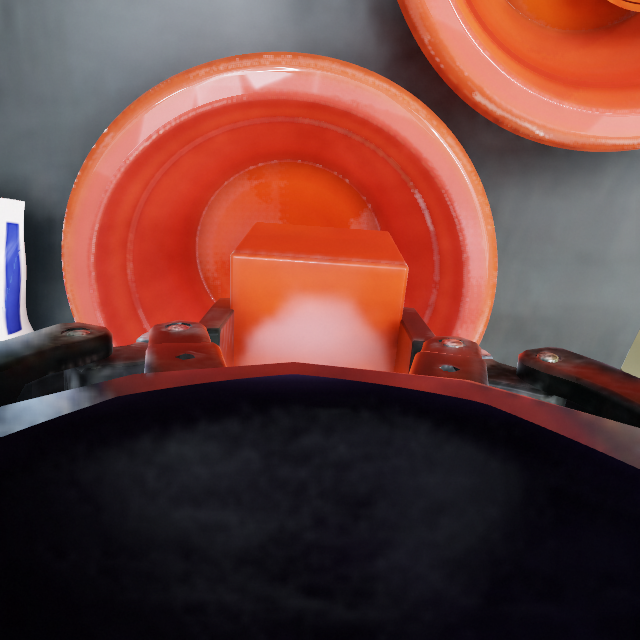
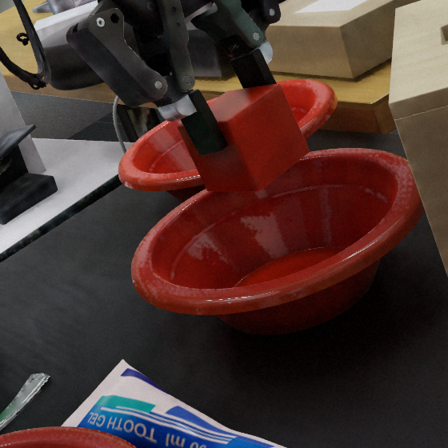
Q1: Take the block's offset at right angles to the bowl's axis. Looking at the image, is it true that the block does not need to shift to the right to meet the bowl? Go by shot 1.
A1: Yes
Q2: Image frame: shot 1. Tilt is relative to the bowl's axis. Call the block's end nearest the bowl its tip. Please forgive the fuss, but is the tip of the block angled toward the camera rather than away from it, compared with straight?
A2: No
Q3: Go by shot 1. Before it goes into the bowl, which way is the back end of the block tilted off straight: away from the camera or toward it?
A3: The back end is tilted 4° toward the camera.
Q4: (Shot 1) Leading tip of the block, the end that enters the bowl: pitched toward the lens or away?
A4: Away
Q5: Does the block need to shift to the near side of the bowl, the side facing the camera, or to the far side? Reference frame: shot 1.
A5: far
